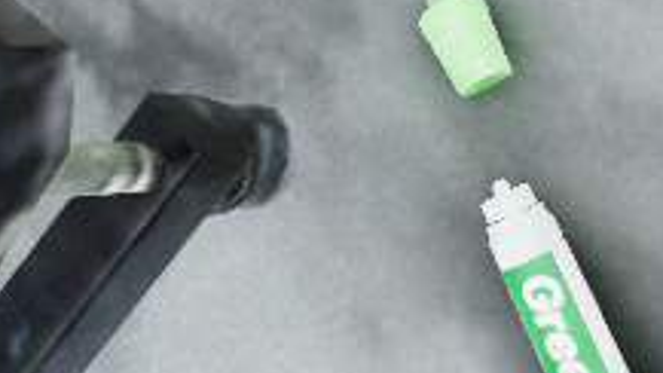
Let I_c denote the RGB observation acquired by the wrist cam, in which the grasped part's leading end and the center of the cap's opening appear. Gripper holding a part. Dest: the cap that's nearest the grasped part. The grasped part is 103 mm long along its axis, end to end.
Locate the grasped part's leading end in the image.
[497, 180]
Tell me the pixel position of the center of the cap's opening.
[485, 82]
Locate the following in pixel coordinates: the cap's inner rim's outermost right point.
[509, 71]
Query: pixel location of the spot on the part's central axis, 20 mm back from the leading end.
[532, 256]
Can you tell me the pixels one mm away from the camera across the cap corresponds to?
0.7
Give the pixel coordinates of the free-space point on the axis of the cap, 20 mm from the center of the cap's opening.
[519, 151]
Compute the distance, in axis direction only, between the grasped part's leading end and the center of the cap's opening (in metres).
0.0244 m
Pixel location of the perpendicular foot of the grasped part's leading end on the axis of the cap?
[527, 167]
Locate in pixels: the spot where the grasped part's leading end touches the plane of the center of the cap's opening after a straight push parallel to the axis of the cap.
[456, 94]
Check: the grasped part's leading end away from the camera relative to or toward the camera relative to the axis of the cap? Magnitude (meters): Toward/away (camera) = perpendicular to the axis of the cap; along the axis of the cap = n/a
Unclear from this view: somewhere between 0.0210 m toward and 0.0020 m toward. I'd look again from closer, or from another side.
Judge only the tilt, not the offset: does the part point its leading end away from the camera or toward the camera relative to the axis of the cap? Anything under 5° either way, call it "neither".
neither
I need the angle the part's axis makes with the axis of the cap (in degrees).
2°
